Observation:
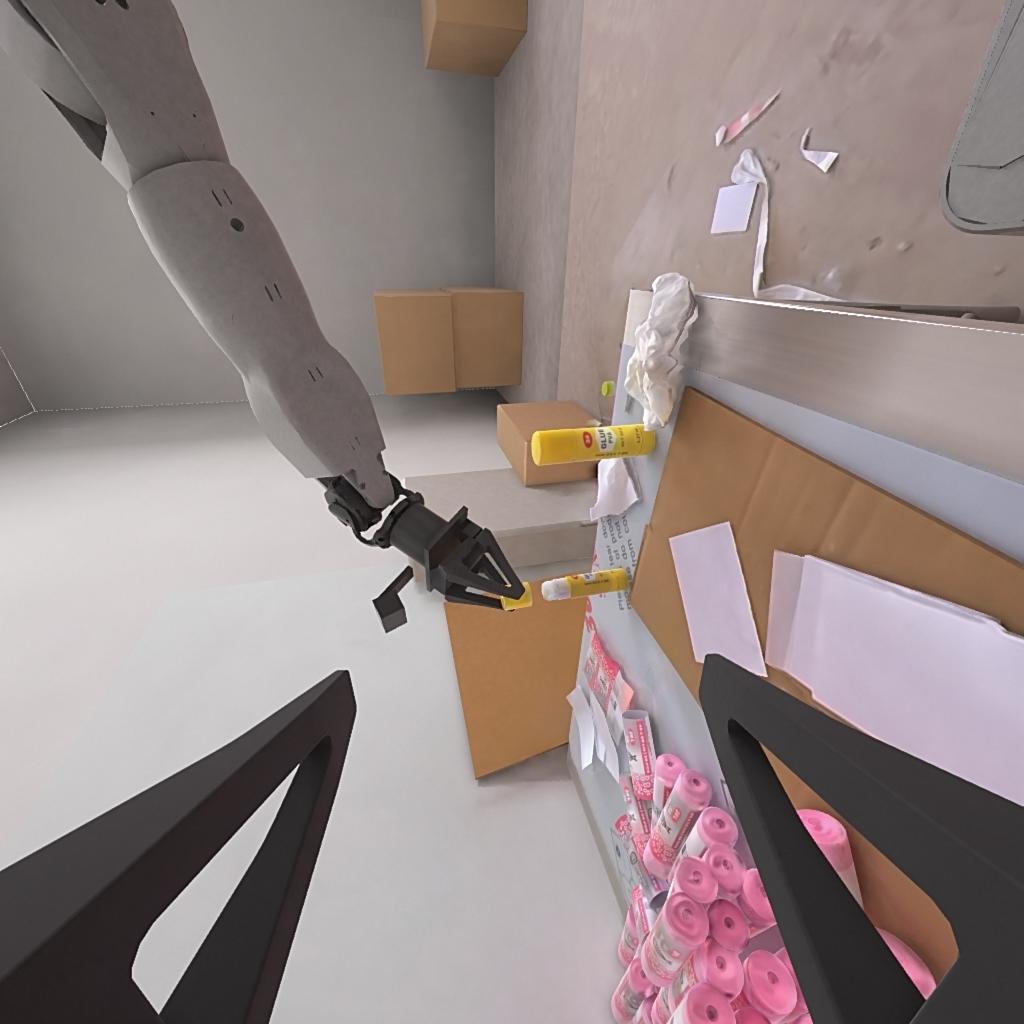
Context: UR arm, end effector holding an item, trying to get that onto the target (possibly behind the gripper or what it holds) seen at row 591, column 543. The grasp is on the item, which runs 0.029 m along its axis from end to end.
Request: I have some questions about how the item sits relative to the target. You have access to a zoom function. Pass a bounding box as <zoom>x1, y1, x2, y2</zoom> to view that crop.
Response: <zoom>480, 530, 580, 630</zoom>
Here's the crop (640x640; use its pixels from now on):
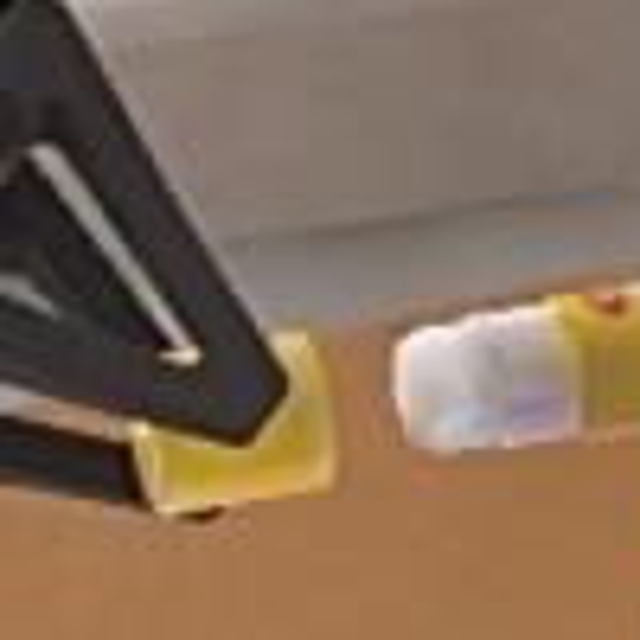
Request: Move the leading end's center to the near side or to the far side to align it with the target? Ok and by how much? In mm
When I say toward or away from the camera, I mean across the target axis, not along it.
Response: Can't tell exactly from this view: probably between 7 mm to the near side and 11 mm to the far side. A closer look or another angle would help.
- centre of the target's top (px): [403, 395]
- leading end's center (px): [312, 409]
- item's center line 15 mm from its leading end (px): [226, 424]
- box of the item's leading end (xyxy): [290, 333, 334, 486]
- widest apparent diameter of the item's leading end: 155 px
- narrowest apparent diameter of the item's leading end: 36 px
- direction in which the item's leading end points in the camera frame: [0.97, -0.12, 0.23]
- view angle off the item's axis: 76.2°
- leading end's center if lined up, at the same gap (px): [309, 411]
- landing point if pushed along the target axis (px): [406, 394]
